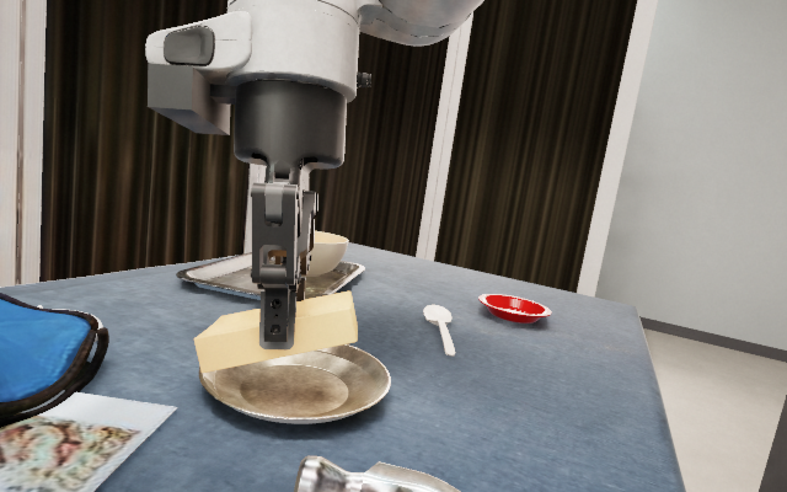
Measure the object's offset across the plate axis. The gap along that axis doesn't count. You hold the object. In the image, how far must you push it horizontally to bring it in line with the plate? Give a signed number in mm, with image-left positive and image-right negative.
-10.4 mm
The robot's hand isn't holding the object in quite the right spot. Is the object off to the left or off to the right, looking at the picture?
It's off to the left.
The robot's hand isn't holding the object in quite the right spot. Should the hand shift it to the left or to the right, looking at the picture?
It should shift it to the right.
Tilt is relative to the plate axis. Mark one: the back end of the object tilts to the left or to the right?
left
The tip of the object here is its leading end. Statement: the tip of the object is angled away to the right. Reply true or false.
true
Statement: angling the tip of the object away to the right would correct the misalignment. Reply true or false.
false
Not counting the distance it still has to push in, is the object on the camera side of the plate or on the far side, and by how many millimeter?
On the camera side, 6.3 mm.
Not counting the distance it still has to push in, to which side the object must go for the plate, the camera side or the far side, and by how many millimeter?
To the far side, 6.3 mm.
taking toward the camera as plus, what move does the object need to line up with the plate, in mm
-6.3 mm
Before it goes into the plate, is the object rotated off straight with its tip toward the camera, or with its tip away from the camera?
It's rotated with its tip toward the camera.
